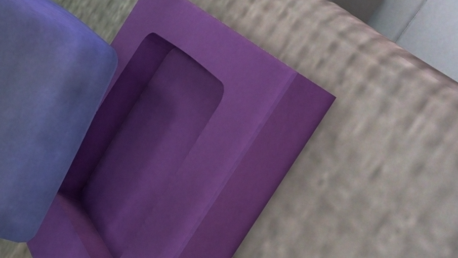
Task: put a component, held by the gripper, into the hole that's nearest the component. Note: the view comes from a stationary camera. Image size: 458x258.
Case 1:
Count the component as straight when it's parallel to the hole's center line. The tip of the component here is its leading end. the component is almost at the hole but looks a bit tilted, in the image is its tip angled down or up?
its tip is angled up.
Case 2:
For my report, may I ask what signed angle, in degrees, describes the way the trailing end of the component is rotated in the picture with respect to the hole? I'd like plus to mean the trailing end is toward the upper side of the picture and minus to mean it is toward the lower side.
-8°
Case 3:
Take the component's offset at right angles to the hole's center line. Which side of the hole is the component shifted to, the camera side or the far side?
The far side, 21 mm.
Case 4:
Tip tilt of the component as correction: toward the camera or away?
As correction, the tip should be tilted 5° toward the camera.
